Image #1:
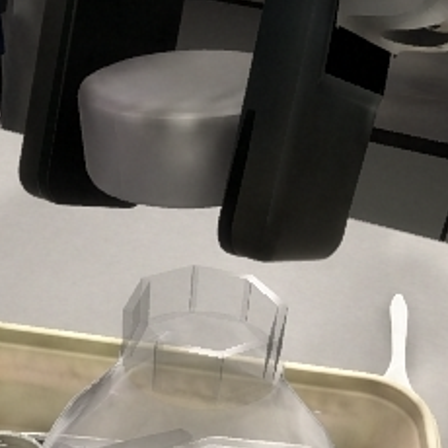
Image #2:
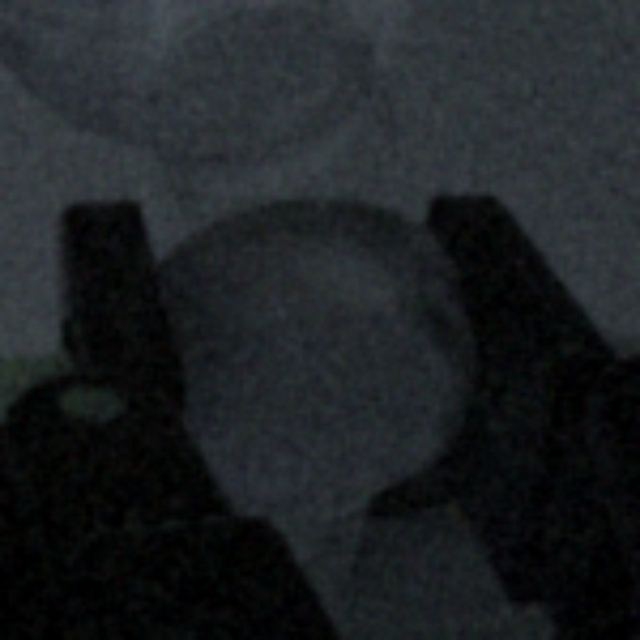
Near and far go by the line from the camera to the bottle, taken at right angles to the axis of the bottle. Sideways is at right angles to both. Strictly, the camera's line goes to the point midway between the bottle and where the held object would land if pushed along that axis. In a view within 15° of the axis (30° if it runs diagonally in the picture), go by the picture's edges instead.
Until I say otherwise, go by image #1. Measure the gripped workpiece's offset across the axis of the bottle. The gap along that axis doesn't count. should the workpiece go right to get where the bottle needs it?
yes
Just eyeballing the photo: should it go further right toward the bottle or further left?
It should go further right.
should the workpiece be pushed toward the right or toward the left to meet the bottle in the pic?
toward the right
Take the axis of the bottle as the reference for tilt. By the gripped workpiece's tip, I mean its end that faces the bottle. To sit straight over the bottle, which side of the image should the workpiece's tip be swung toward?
Left
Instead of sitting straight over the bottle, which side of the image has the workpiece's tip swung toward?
Right
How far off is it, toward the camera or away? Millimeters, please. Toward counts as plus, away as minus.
-3.8 mm
